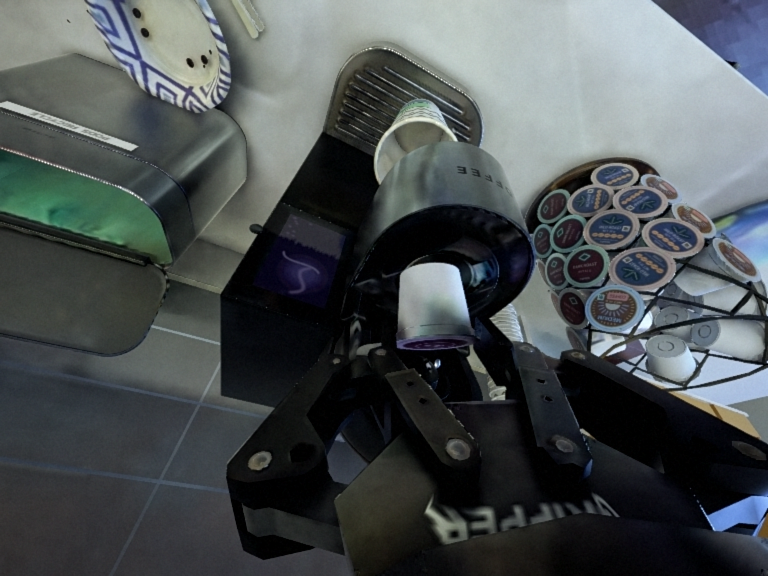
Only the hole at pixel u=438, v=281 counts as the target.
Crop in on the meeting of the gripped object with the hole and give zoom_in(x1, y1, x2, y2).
zoom_in(300, 90, 590, 380)
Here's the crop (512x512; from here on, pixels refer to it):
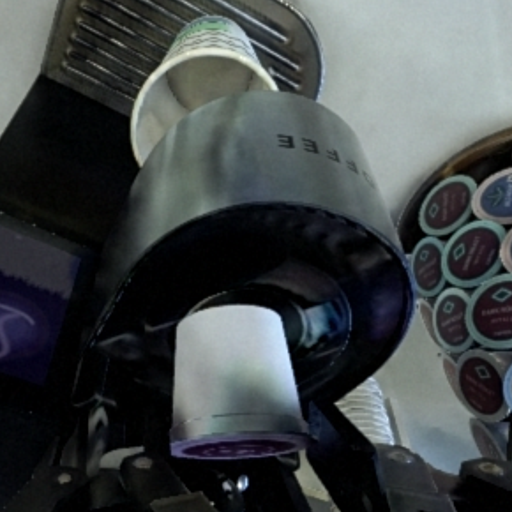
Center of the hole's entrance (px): (244, 338)
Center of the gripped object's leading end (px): (227, 324)
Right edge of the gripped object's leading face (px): (280, 320)
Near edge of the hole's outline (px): (243, 289)
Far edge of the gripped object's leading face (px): (228, 342)
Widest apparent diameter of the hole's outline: 132 px
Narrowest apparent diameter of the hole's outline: 88 px
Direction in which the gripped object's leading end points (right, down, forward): [-0.03, -0.94, 0.34]
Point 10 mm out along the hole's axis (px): (245, 356)
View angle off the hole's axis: 47°
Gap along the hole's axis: 18.3 mm
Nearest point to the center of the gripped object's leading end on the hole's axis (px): (246, 371)
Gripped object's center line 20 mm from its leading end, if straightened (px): (228, 367)
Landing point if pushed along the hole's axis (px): (227, 290)
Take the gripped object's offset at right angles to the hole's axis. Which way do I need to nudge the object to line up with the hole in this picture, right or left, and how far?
Right, 6.1 mm
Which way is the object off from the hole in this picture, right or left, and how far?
Left, 6.1 mm
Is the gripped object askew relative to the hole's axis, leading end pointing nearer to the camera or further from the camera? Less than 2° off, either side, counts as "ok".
Nearer
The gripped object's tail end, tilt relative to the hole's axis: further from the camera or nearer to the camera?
Further
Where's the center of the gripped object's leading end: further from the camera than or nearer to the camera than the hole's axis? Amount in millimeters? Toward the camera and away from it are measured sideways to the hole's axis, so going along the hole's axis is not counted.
27.0 mm nearer
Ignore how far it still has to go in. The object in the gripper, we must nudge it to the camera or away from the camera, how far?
Away from the camera, 27.0 mm.
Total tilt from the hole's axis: 23°
